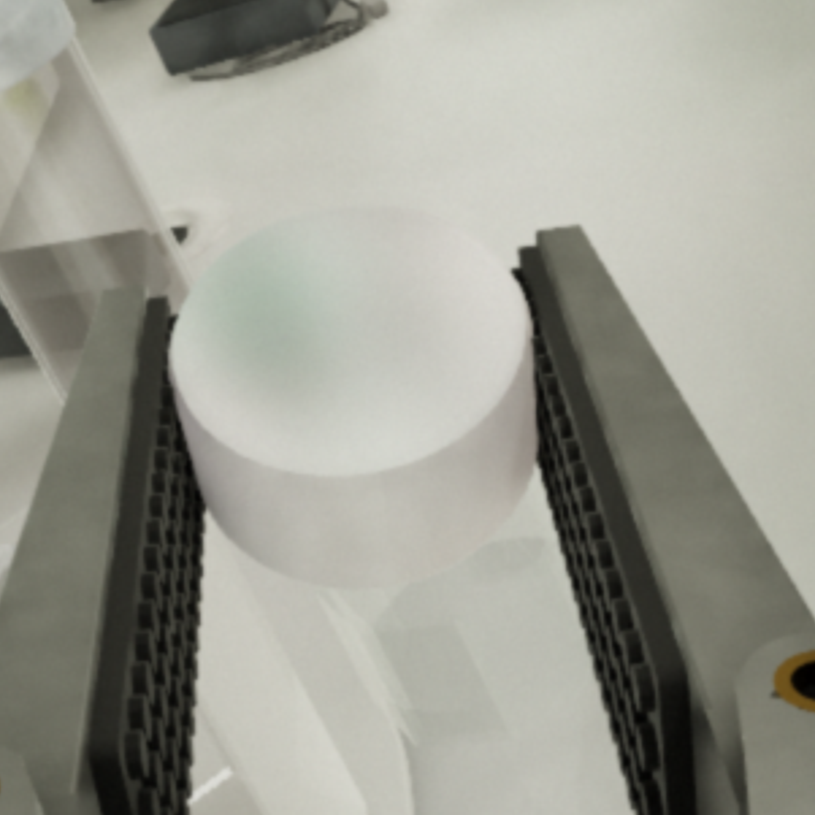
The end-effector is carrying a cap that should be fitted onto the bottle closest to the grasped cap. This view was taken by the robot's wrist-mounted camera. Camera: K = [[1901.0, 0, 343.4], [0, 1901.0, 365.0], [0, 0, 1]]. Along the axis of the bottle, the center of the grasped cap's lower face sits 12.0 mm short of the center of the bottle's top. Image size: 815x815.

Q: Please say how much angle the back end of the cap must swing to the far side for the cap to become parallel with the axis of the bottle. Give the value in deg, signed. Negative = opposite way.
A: 24
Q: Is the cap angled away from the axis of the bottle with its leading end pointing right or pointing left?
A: Left
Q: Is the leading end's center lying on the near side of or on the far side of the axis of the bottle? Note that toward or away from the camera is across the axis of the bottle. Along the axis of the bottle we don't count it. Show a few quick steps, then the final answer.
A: Leading end at (367, 454), bottle at (441, 540)
Gap along the axis ≈ 12.0 mm
Pushed straight on, it lands at (412, 548)
Its miss has a component of 5.9 px to the far side
Scale that way ≈ 5.43 px/mm
Offset = 5.9 / 5.43 = 1.1 mm
=> Far side
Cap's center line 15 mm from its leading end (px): (351, 356)
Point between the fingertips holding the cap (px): (355, 364)
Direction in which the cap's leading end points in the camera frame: [0.10, 0.64, 0.76]
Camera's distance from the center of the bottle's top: 19.1 cm
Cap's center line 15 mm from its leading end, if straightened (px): (307, 329)
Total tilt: 26°
